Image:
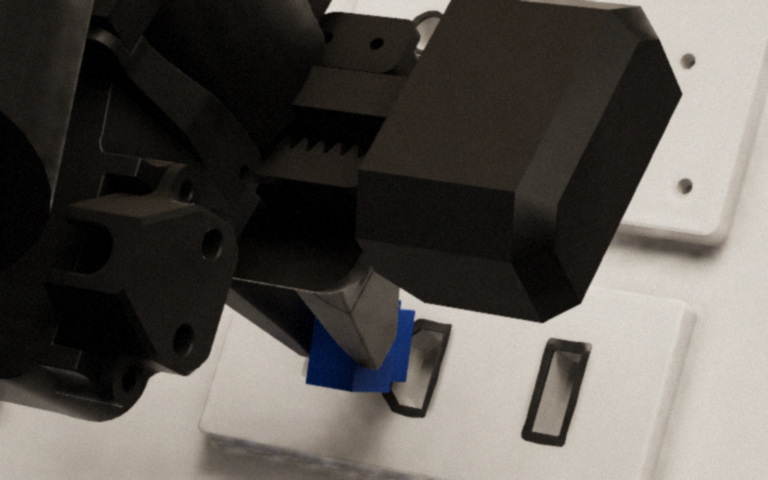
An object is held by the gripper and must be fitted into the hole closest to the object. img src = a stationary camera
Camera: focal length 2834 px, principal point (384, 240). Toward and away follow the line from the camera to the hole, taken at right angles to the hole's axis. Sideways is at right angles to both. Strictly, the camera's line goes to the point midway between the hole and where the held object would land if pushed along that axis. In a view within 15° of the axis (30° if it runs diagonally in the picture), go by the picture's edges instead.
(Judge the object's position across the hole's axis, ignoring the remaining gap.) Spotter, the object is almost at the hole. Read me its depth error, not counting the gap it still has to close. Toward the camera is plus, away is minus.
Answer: -4.5 mm

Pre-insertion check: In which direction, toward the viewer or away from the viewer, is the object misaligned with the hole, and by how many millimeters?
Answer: Away from the viewer, 4.5 mm

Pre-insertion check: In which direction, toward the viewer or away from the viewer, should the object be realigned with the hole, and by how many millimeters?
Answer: Toward the viewer, 4.5 mm

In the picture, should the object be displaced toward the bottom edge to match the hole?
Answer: Yes

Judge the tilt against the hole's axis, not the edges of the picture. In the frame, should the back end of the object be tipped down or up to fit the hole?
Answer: up

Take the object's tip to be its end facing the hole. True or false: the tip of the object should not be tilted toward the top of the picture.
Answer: True
